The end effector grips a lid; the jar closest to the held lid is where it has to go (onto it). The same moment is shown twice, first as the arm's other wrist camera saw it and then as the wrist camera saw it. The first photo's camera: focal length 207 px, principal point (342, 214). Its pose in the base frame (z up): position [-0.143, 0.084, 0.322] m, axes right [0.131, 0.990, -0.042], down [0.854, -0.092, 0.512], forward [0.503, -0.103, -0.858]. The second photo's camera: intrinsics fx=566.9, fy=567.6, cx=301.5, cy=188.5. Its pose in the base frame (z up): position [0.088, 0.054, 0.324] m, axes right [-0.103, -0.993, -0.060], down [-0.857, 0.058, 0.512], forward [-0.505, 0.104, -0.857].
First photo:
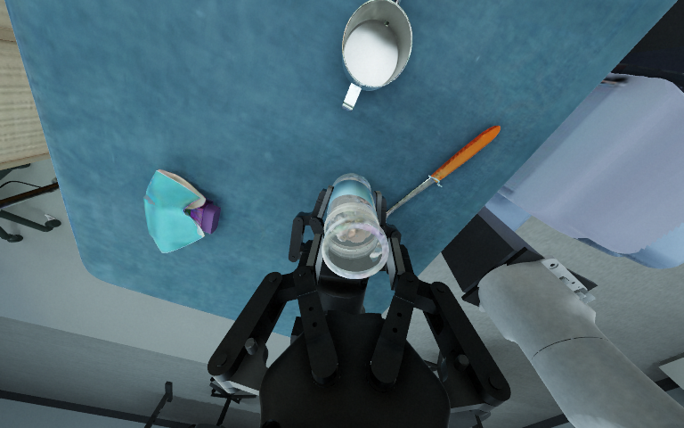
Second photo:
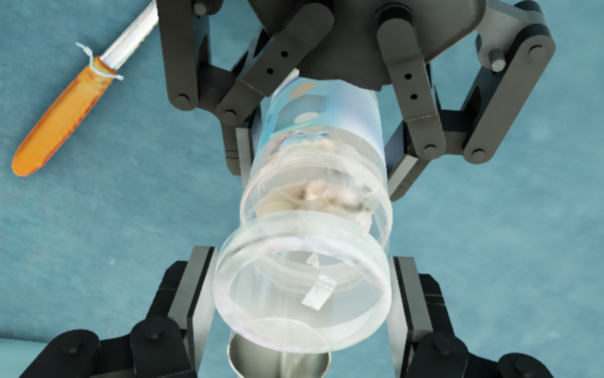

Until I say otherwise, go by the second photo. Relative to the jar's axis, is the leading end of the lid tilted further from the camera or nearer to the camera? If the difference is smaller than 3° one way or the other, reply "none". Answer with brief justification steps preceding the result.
If it were straight, the lid would be seen about 40° from end-on
It's seen about 48° from end-on
Its tail end leans 48 - 40 = 8° further from the camera, so its leading end points nearer to the camera
Final answer: nearer
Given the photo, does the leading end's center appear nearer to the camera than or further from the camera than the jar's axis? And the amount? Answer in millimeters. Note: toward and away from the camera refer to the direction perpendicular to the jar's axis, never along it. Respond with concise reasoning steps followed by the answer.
The second photo: leading end at (302, 275), jar at (311, 242)
The first photo: leading end at (355, 245), jar at (352, 238)
Let g be the gap along the axis, d the offset away from the second photo's camera, and s the offset to the right in the second photo
s ≈ -2.0 mm
In the second photo it looks 10.8 mm out along the axis: 0.59 g + 0.81 d + 0.01 s = 10.8
In the first photo it looks 6.5 mm out along the axis: 0.61 g - 0.79 d - 0.05 s = 6.5
Solving: g = 14.3 mm, d = 2.9 mm
Final answer: further, 2.9 mm
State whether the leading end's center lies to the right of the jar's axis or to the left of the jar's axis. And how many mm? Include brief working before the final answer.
Leading end at (302, 275), jar at (311, 242)
Gap along the axis ≈ 14.3 mm
Pushed straight on, it lands at (305, 248)
Its miss has a component of 5.7 px to the left
Scale that way ≈ 2.91 px/mm
Offset = 5.7 / 2.91 = 2.0 mm
Final answer: left, 2.0 mm
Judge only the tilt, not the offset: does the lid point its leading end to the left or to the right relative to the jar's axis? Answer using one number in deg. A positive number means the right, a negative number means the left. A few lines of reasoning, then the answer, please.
Leading end at (302, 275)
10 mm back along its center line: (301, 299)
If it were straight, that would be at (300, 296)
The difference has a component of 0.5 px to the right
At about 3.24 px/mm, that's 0.5 / 3.24 = 0.2 mm
Its tail end leans asin(0.2 / 10) = 1° that way, so its leading end points to the left
Final answer: -1
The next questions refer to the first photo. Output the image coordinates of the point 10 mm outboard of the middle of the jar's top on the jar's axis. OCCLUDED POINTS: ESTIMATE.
(352, 245)
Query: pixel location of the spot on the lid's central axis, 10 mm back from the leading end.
(355, 252)
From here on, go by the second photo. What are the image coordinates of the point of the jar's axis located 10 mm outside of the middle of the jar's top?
(310, 260)
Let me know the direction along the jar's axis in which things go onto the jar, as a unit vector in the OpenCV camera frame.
[0.06, -0.51, 0.86]
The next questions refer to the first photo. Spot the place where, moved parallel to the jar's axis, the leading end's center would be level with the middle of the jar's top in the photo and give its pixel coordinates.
(354, 235)
